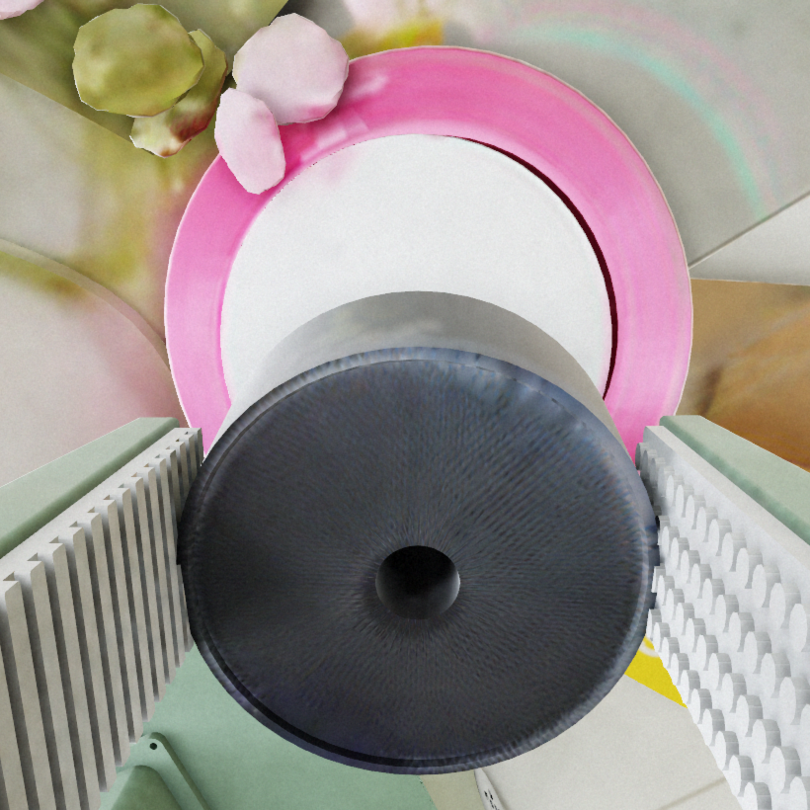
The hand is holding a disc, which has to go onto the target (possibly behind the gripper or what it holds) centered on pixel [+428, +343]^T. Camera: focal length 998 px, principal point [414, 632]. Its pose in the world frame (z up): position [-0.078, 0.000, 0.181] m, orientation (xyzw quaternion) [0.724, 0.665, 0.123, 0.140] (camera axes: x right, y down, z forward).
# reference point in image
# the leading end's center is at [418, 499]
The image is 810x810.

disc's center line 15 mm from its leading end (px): [418, 553]
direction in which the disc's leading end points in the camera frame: [0.01, -0.52, 0.86]
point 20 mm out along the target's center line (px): [429, 357]
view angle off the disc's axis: 24°
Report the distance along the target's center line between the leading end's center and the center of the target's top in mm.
Hard to tell when looking along the axis: probably 26 to 42 mm. A look from the side would settle it.
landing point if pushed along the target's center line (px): [419, 448]
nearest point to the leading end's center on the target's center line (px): [430, 369]
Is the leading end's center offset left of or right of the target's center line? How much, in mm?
1.4 mm left
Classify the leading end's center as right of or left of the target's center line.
left
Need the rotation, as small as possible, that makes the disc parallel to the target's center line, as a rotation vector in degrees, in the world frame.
[-1, -10, 0]
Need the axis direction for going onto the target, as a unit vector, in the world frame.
[0.00, 0.00, -1.00]
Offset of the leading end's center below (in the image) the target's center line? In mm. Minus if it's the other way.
15.9
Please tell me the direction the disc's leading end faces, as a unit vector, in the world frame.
[-0.17, 0.02, -0.99]
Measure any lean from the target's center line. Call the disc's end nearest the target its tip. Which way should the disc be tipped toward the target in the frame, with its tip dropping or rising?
dropping
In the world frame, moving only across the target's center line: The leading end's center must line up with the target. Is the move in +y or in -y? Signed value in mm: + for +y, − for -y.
2.7
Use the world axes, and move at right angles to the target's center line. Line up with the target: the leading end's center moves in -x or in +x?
-x
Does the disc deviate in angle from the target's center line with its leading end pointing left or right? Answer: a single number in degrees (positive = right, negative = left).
0
